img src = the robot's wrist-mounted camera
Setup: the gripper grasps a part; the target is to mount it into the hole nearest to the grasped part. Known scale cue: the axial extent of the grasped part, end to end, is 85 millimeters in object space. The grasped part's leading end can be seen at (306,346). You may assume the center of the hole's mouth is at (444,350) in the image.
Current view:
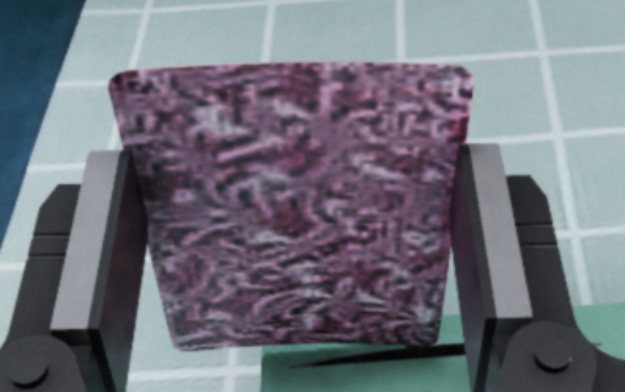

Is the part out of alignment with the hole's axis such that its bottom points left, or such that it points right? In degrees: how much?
5.0 deg left

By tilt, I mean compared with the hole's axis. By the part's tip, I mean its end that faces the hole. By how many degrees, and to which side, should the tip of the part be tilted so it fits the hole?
5.0° to the right

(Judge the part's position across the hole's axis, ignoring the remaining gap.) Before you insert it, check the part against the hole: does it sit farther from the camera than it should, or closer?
Farther

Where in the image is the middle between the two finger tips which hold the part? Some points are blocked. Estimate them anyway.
(298,197)

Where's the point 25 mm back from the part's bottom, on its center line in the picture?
(303,282)

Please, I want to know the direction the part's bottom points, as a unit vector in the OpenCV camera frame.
[-0.02, 0.65, 0.76]

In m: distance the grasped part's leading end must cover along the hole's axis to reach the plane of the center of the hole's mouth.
0.0024 m
